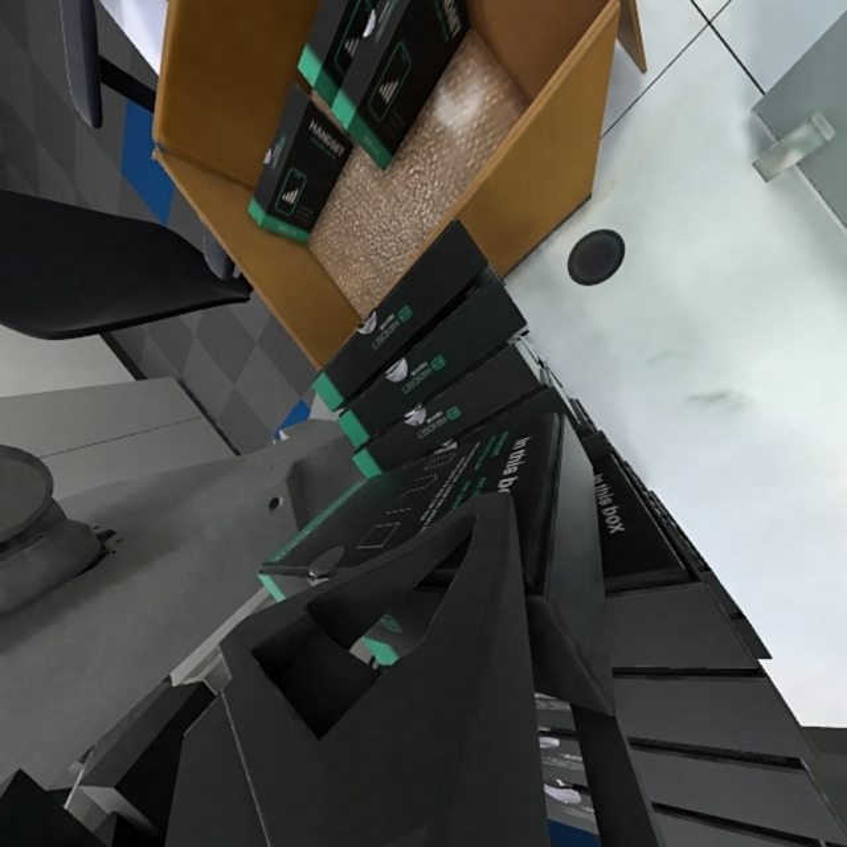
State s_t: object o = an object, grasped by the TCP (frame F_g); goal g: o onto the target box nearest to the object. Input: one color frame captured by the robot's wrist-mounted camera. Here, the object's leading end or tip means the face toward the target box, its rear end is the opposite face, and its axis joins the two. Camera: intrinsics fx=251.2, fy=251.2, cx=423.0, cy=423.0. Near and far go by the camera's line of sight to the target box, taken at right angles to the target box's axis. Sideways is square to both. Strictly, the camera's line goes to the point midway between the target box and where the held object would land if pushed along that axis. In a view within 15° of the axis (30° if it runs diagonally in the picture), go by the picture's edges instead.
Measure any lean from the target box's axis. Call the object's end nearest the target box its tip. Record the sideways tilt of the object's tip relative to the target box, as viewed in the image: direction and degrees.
Right, 2.3°

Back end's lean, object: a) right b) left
b

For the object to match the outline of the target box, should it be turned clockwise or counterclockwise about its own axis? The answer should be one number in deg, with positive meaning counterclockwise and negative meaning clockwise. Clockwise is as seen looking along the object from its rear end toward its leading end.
6.2

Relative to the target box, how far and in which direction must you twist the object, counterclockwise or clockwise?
Twist it 6.2° counterclockwise.

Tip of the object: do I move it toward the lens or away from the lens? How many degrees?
Away from the lens, 8.7°

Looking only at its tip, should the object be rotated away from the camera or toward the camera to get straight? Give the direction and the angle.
Away from the camera, 8.7°
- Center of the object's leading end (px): (441, 475)
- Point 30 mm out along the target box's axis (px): (447, 479)
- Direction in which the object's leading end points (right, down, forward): [0.47, -0.41, 0.78]
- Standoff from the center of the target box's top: 33.0 mm
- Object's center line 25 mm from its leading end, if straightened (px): (429, 493)
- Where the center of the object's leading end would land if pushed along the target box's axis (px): (452, 457)
